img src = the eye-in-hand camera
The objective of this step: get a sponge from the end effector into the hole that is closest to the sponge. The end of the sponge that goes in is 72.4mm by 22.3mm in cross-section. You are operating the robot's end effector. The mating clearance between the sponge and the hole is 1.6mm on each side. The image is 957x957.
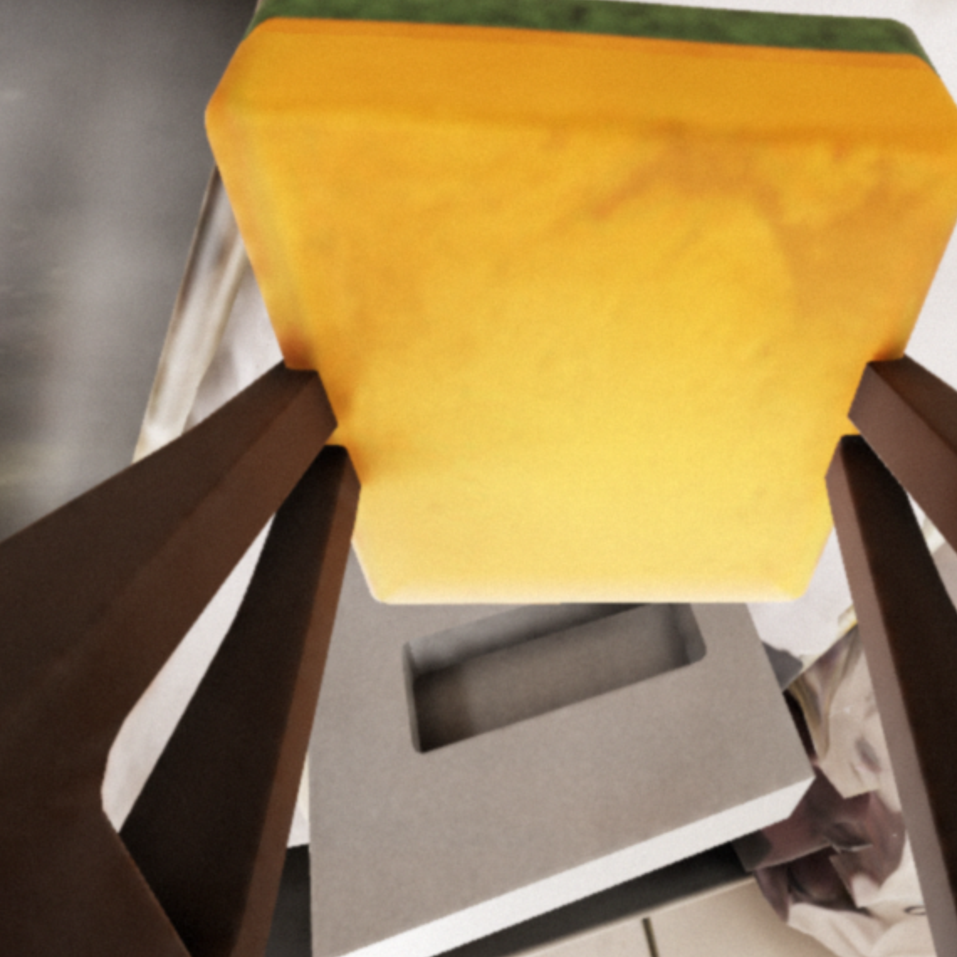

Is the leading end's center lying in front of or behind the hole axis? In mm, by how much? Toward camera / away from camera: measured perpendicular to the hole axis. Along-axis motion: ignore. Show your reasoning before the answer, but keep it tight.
Leading end at [589, 541], hole at [554, 650]
Gap along the axis ≈ 90.0 mm
Pushed straight in, it lands at [583, 712]
Its miss has a component of 62.7 px toward the viewer
Scale that way ≈ 4.52 px/mm
Offset = 62.7 / 4.52 = 13.9 mm
So: 13.9 mm in front
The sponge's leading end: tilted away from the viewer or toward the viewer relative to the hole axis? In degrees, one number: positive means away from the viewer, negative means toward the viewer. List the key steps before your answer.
Leading end at [589, 541]
50 mm back along its center line: [598, 376]
If it were straight, that would be at [595, 372]
The difference has a component of 4.6 px toward the viewer
At about 6.21 px/mm, that's 4.6 / 6.21 = 0.7 mm
Its tail end leans asin(0.7 / 50) = 1° that way, so its leading end points away from the viewer
So: 1
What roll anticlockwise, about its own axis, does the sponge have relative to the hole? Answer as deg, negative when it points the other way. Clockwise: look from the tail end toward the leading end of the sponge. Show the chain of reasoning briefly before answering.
Across its leading end, its midline runs from [388, 542] to [787, 540]
Matched to the hole, that would run from [386, 599] to [771, 489]
So it's rolled about 15° clockwise
So: -15
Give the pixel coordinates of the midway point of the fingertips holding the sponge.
[593, 345]
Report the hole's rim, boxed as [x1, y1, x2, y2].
[399, 560, 710, 757]
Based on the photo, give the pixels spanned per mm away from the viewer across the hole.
4.3
